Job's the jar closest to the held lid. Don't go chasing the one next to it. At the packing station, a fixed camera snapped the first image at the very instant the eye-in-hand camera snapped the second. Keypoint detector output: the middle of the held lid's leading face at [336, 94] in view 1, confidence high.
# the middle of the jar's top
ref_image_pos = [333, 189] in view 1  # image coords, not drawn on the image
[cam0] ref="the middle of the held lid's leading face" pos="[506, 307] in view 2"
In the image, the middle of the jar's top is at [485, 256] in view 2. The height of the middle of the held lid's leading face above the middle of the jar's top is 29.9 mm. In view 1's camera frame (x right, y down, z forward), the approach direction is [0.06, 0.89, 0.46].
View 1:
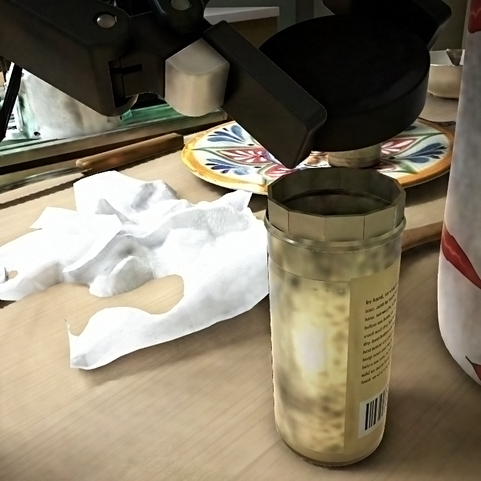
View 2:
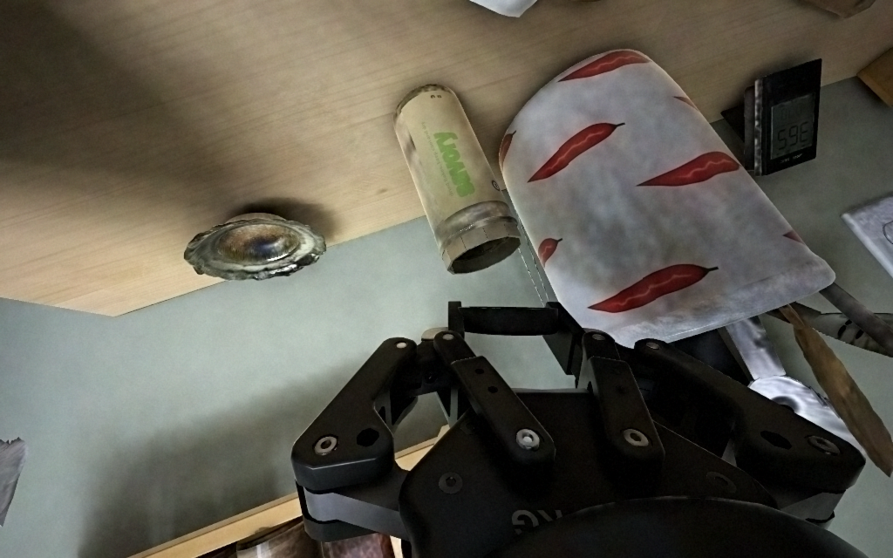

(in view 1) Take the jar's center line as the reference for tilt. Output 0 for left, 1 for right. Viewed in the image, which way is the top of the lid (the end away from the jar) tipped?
0
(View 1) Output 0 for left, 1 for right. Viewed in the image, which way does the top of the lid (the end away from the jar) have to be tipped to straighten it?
1
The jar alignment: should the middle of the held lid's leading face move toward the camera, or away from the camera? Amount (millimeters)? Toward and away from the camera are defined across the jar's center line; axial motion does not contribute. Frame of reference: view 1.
0 mm
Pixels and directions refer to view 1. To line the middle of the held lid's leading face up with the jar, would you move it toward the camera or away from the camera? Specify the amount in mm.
0 mm
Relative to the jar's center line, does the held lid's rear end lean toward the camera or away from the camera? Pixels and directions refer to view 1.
toward
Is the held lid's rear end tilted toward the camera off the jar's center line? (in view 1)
yes
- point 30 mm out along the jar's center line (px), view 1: [336, 94]
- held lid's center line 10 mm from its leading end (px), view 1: [336, 64]
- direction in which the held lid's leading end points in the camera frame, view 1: [0.16, 0.62, 0.77]
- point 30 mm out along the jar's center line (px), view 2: [506, 307]
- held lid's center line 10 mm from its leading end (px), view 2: [506, 327]
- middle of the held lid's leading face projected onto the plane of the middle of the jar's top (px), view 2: [485, 256]
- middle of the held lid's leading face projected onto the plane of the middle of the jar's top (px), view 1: [334, 189]
